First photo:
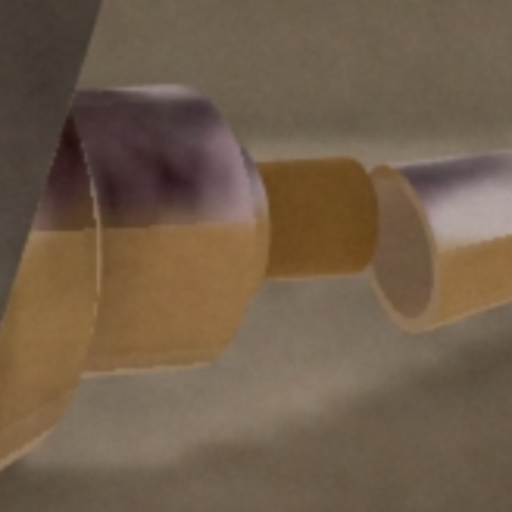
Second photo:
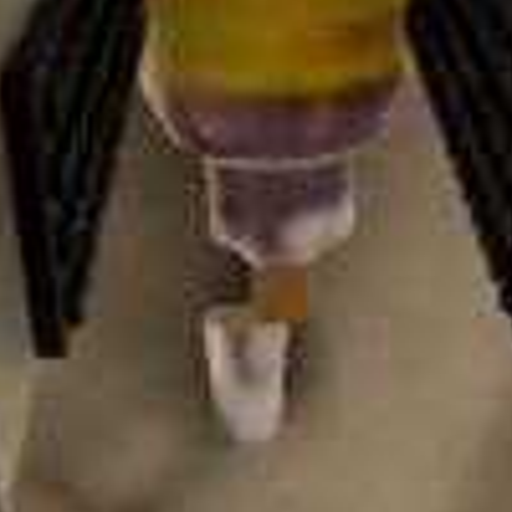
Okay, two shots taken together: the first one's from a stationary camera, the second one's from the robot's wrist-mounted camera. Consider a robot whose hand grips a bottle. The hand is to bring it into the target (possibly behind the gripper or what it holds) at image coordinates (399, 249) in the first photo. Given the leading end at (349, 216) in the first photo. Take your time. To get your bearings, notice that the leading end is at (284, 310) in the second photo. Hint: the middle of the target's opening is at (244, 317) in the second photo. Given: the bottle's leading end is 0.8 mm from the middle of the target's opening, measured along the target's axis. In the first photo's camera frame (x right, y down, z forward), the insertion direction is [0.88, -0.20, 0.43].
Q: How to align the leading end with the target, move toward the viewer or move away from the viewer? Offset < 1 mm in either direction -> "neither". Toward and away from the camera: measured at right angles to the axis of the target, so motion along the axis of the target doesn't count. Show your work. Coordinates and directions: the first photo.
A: The first photo: leading end at (349, 216), target at (399, 249)
The second photo: leading end at (284, 310), target at (244, 317)
Let g be the gap along the axis, d the offset away from the first photo's camera, and s the offset downward in the first photo
s ≈ -2.7 mm
In the first photo it looks 2.6 mm out along the axis: 0.91 g + 0.42 d = 2.6
In the second photo it looks 5.1 mm across the axis (right is positive): 0.87 d - 0.49 s = 5.1
Solving: g = 0.9 mm, d = 4.3 mm
Answer: Toward
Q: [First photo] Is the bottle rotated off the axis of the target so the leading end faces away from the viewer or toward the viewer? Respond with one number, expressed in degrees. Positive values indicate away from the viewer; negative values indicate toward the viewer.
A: +6
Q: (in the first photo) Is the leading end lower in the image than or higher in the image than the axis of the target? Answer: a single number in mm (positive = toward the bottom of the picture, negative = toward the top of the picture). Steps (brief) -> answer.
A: Leading end at (349, 216), target at (399, 249)
Gap along the axis ≈ 0.8 mm
Pushed straight in, it lands at (360, 213)
Its miss has a component of 44.0 px toward the top of the picture
Scale that way ≈ 16.09 px/mm
Offset = 44.0 / 16.09 = 2.7 mm
Answer: -2.7
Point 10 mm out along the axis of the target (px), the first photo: (255, 283)
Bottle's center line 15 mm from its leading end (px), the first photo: (138, 230)
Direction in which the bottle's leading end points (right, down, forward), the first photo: [0.86, -0.05, 0.51]
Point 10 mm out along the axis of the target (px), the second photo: (242, 241)
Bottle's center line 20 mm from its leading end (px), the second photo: (279, 163)
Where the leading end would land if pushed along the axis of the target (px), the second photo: (284, 316)
